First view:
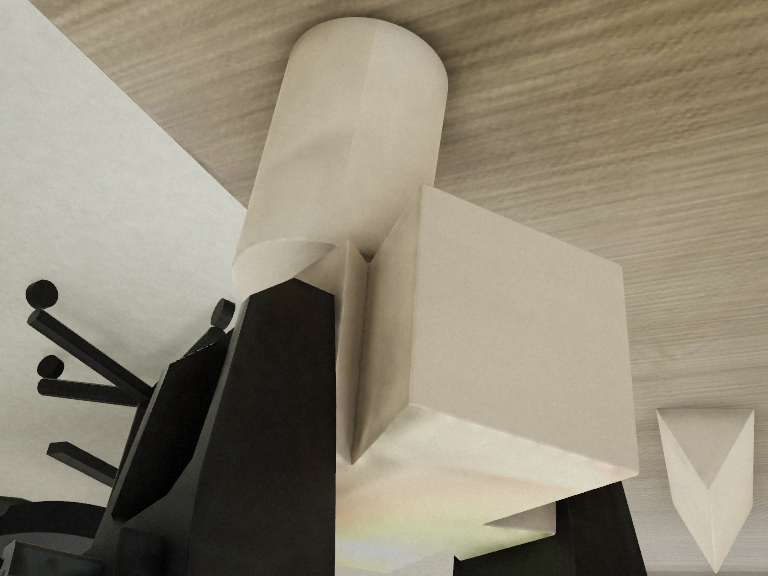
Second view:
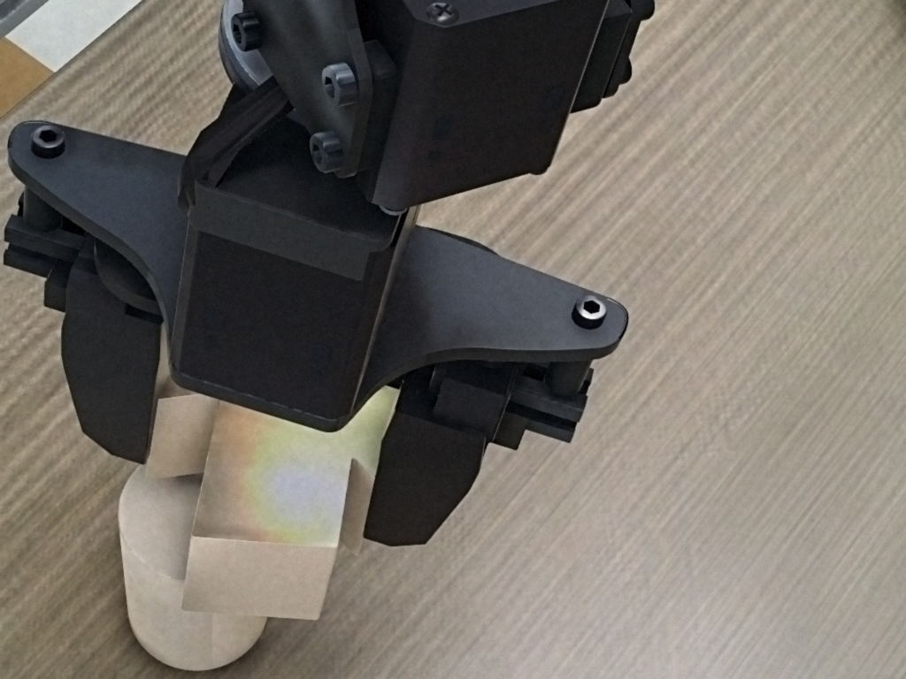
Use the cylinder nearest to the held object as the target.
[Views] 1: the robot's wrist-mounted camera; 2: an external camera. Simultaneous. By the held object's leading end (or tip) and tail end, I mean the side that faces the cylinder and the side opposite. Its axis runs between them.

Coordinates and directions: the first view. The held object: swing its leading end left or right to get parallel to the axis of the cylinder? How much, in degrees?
Right, 5°
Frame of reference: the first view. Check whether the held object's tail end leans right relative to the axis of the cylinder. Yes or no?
Yes
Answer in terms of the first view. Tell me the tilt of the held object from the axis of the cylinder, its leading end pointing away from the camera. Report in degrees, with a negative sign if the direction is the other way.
1
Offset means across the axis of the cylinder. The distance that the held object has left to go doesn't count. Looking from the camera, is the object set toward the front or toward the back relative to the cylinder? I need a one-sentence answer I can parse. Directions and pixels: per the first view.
It is set toward the front.
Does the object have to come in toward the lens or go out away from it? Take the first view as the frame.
out
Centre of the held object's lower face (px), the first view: (412, 324)
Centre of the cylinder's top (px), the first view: (322, 293)
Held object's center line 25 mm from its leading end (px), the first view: (404, 481)
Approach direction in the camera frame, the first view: [0.15, -0.85, 0.51]
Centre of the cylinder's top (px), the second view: (196, 510)
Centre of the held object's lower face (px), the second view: (268, 474)
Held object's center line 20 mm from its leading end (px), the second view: (278, 421)
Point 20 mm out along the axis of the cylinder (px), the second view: (195, 462)
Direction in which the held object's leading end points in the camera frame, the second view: [-0.17, 0.54, 0.82]
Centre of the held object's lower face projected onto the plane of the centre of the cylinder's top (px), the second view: (267, 483)
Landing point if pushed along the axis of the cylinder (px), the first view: (415, 303)
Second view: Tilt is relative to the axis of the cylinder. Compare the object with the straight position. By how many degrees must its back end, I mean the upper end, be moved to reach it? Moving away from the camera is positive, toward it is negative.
-2°
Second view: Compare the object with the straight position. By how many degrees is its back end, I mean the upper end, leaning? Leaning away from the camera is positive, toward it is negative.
+2°
